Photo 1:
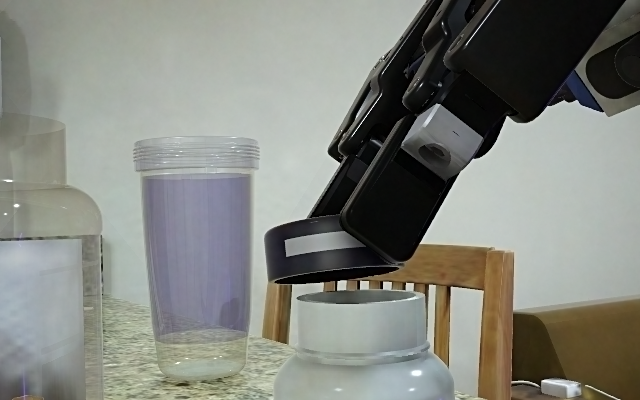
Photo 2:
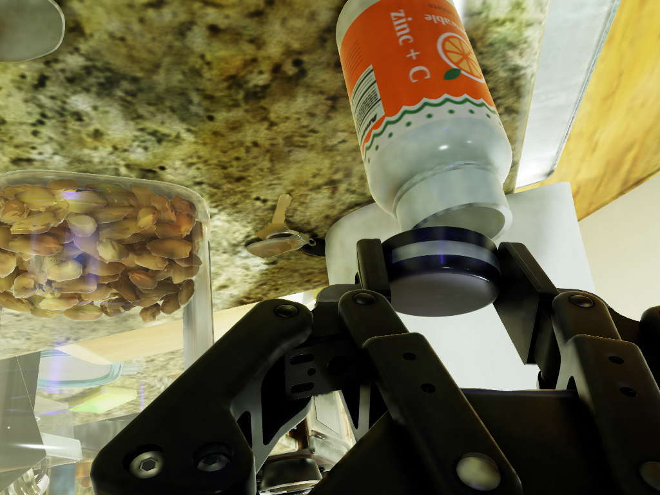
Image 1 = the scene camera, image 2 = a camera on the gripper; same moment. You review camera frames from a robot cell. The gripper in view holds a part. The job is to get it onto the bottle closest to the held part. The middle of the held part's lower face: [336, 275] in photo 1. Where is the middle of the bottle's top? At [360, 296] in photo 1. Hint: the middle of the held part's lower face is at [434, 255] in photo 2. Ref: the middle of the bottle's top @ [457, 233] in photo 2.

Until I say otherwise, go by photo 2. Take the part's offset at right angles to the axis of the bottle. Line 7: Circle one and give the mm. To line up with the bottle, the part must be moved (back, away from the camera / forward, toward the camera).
Forward, toward the camera, 1 mm

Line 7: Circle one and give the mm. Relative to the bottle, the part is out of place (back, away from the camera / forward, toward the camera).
Back, away from the camera, 1 mm

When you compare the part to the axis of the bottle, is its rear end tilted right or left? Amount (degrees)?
10.5° left

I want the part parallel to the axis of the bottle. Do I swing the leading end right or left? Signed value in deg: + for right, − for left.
-10.5
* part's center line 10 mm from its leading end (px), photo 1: [333, 241]
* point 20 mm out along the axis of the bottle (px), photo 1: [358, 224]
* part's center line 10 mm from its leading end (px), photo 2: [436, 283]
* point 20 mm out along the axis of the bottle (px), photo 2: [474, 287]
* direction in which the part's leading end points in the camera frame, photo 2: [0.04, -0.88, 0.46]
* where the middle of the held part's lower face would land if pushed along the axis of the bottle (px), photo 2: [430, 241]
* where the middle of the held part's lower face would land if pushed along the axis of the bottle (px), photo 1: [337, 294]
